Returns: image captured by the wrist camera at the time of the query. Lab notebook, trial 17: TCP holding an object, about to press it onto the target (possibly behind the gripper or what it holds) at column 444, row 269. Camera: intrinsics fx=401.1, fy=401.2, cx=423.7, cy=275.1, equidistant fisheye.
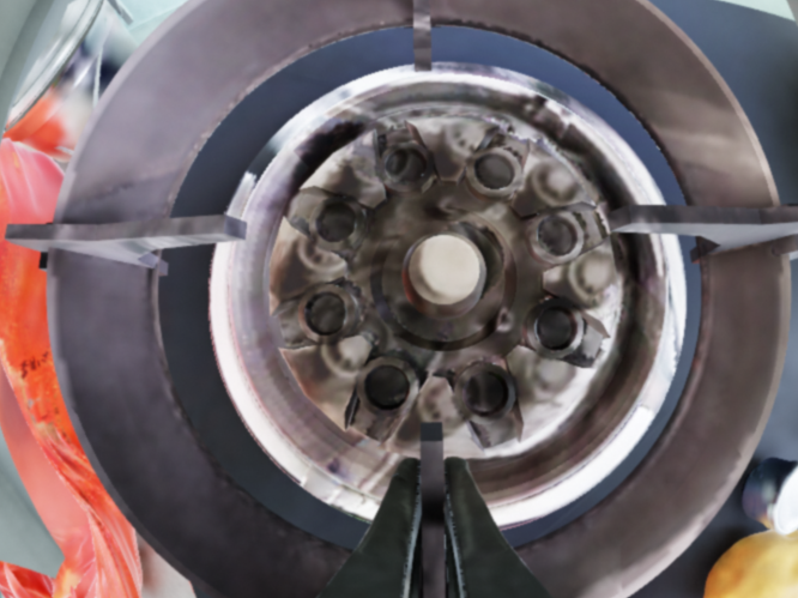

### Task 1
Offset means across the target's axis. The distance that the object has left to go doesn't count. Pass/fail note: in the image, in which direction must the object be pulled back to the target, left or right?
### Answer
Right
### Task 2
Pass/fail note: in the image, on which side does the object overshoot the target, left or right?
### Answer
Left
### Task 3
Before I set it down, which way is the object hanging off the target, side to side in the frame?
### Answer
Left
